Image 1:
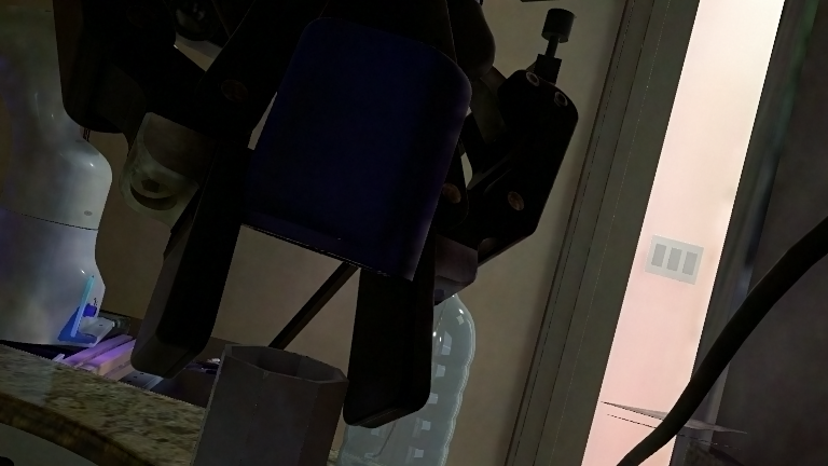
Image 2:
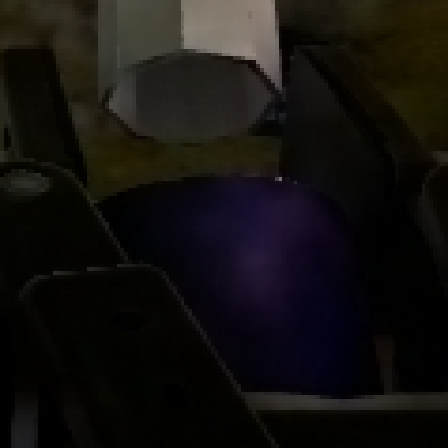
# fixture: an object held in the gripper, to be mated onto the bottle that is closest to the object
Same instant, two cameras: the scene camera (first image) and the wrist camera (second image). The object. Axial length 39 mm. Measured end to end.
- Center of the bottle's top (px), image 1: (287, 362)
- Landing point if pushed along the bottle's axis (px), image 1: (289, 362)
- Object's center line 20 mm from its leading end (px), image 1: (357, 151)
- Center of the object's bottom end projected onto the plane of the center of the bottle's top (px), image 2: (192, 101)
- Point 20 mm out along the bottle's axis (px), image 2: (196, 238)
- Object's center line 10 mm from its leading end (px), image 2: (210, 321)

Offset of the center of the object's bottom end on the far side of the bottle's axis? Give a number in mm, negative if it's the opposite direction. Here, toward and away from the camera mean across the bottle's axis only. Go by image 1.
+0.1
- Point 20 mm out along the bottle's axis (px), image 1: (317, 255)

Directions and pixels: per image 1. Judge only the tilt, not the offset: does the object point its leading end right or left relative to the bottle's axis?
Left

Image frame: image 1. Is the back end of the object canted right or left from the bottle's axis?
Right

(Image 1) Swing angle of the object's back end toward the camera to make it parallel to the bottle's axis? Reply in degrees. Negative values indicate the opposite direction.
+2.0

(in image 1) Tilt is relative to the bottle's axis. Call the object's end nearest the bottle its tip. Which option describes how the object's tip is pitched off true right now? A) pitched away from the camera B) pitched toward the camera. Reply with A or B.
B
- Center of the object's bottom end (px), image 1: (320, 252)
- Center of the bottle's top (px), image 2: (189, 101)
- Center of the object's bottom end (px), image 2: (200, 244)
